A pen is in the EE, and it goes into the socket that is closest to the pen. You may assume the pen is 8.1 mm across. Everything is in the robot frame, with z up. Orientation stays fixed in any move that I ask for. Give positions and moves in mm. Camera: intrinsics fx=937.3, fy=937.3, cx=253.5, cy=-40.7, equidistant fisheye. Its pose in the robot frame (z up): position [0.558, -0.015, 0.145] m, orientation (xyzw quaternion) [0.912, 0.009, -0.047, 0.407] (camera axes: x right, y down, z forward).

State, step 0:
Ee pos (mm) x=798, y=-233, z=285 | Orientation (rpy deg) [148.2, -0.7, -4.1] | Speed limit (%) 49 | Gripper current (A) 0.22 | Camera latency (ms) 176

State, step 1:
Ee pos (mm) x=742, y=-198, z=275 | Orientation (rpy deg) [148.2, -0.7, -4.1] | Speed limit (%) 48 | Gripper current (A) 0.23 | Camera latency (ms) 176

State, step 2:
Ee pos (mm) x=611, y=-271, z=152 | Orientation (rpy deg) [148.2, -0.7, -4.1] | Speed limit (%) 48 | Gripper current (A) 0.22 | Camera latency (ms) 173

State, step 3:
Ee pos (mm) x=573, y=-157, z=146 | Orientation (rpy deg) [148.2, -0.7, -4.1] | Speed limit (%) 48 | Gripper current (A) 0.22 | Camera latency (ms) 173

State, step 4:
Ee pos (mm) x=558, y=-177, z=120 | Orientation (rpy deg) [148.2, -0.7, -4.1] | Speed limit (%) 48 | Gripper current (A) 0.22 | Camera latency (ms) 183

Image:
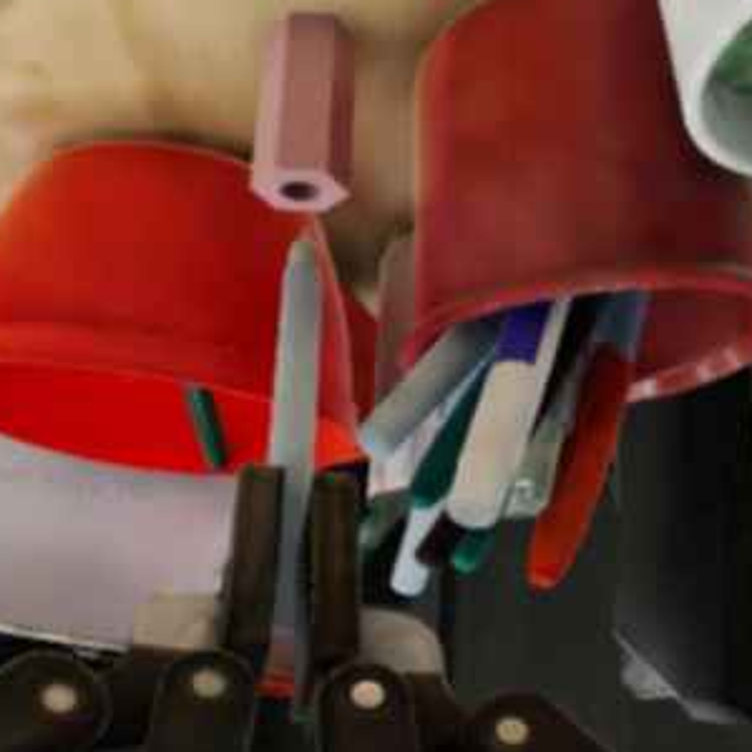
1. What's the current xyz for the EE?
x=558, y=-177, z=120
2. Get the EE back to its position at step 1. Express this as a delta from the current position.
x=184, y=-21, z=155
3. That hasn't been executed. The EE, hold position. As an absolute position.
x=558, y=-177, z=120
